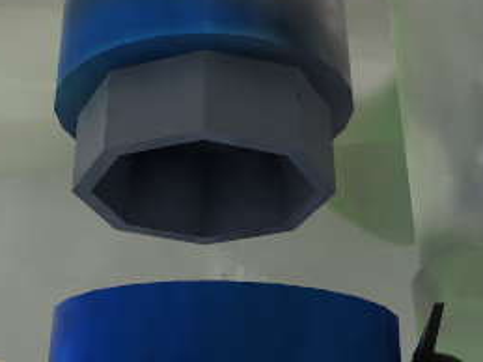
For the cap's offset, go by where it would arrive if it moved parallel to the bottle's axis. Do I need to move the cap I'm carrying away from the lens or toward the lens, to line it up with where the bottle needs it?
I need to move it toward the lens.

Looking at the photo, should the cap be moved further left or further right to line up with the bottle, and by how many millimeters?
Further left, 1.7 mm

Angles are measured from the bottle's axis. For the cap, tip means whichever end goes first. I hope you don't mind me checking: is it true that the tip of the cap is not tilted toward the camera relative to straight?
No

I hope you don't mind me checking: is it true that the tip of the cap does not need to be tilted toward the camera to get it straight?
Yes

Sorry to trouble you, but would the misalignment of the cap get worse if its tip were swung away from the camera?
No
